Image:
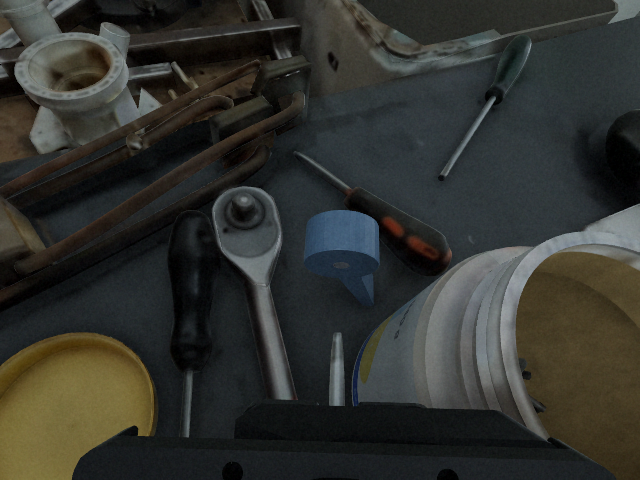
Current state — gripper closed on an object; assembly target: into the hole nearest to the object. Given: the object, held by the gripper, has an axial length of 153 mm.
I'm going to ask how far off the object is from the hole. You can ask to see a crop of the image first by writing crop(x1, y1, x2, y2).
crop(230, 250, 400, 420)
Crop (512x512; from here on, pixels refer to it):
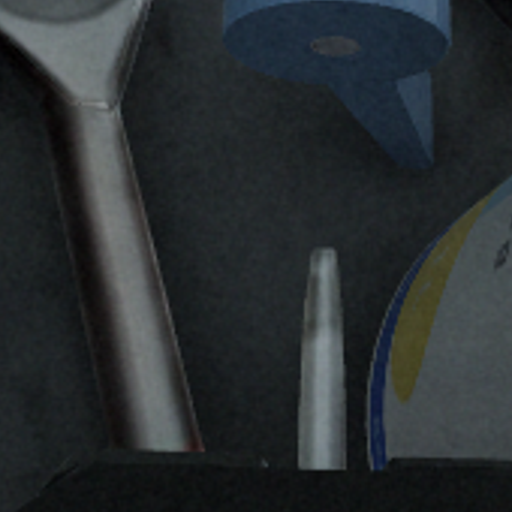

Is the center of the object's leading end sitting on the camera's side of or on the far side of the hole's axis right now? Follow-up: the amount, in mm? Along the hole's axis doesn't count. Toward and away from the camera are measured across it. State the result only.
camera's side, 2.0 mm

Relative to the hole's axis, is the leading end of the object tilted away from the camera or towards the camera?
towards

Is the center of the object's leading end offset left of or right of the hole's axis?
left

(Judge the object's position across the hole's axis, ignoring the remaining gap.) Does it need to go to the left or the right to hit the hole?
right

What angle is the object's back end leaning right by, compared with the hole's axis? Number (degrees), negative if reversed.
1
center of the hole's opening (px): [335, 46]
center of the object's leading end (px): [324, 247]
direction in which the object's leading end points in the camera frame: [0.03, -0.96, 0.29]
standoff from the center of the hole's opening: 34.6 mm
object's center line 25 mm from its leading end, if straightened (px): [318, 420]
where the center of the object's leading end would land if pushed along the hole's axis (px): [330, 41]
